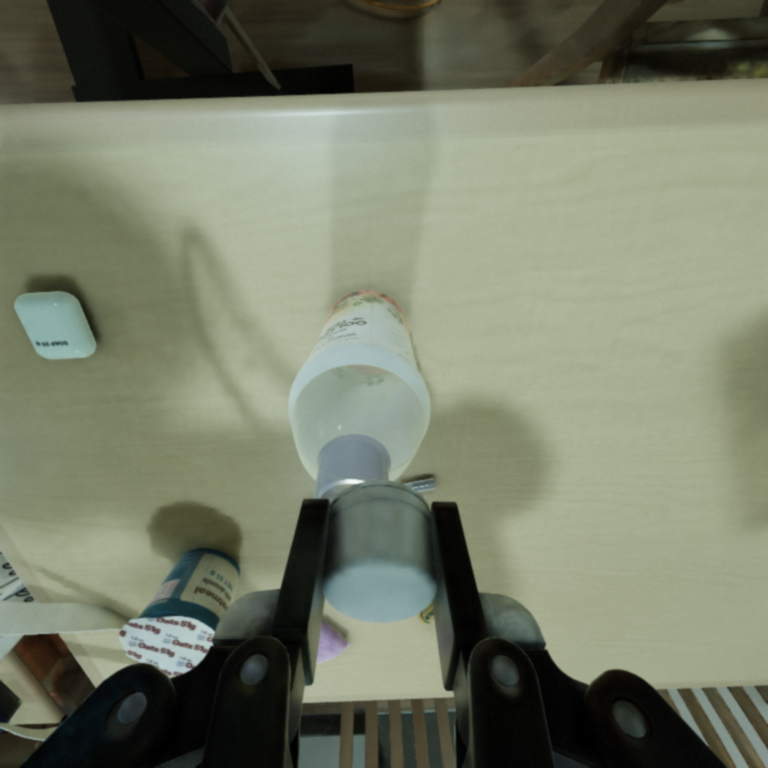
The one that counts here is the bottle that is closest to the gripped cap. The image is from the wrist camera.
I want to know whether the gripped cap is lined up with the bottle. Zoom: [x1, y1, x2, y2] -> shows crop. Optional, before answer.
[290, 430, 540, 680]
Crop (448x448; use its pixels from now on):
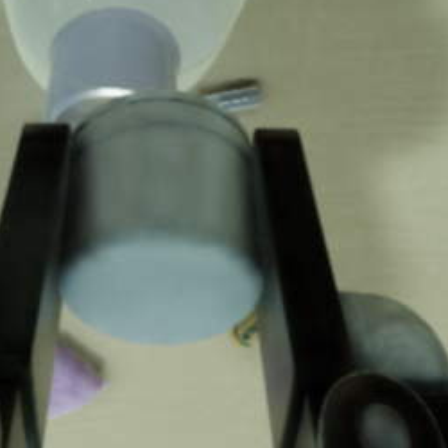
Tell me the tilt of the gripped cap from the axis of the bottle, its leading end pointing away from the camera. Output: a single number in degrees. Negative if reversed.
-6
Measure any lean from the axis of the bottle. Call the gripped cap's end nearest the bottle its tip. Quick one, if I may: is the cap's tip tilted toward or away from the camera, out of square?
Toward
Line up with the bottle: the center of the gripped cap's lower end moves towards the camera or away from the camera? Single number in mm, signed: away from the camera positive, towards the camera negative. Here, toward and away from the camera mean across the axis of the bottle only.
1.9
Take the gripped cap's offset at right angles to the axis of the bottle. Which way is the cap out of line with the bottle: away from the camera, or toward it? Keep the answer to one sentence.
It is out of line toward the camera.
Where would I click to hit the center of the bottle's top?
[110, 143]
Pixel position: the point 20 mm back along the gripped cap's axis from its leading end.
[157, 267]
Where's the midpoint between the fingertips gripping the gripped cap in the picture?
[160, 165]
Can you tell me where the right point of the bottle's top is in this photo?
[181, 145]
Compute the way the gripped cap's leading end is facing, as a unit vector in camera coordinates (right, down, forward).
[0.00, -0.52, 0.85]
